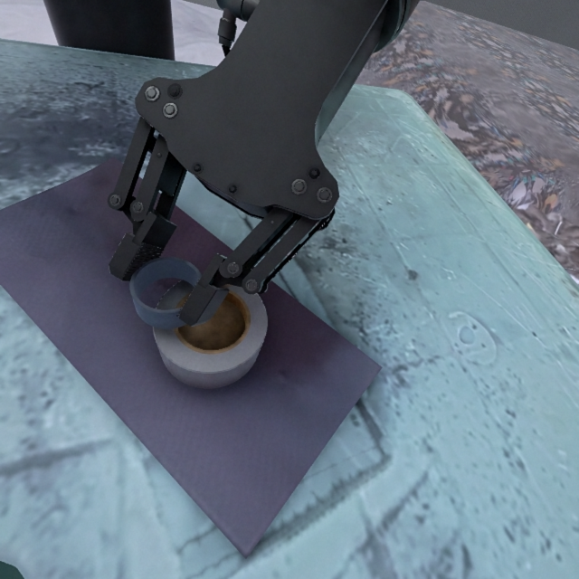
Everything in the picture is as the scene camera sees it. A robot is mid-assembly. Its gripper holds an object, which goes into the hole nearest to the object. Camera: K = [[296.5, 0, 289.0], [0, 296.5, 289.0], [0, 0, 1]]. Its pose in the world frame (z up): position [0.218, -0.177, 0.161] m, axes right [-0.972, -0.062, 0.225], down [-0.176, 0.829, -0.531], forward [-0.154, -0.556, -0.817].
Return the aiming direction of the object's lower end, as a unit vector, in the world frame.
[0.03, 0.03, -1.00]
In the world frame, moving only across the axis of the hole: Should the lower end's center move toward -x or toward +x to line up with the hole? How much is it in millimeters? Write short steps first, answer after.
Move to the right ≈ 18.6 mm, along [-0.95, -0.31, 0.00]
Move further from the camera ≈ -10.1 mm, along [0.31, -0.95, 0.00]
x: 18.6 × -0.95 + -10.1 × 0.31 = -20.8 mm
=> -x, 20.8 mm
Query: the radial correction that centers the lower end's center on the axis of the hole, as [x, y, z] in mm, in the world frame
[-20.8, 3.9, 0.0]
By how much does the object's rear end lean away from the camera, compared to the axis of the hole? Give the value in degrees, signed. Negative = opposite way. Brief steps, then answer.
If it were straight, the object would be seen about 31° from end-on
It's seen about 31° from end-on
Its rear end leans 31 - 31 = 0°
=> 0
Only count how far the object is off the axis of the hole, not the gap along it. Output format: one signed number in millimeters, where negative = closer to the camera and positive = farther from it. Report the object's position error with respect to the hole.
10.1
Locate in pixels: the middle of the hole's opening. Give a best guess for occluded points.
(212, 317)
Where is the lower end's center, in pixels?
(170, 300)
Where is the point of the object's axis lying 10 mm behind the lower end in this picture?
(168, 288)
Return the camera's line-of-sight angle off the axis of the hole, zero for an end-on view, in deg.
27°
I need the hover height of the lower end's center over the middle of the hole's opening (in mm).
3.1 mm
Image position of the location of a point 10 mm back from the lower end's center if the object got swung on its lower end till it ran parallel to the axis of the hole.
(167, 289)
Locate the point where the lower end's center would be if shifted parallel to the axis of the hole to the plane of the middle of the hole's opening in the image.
(170, 303)
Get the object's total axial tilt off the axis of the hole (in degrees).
2°
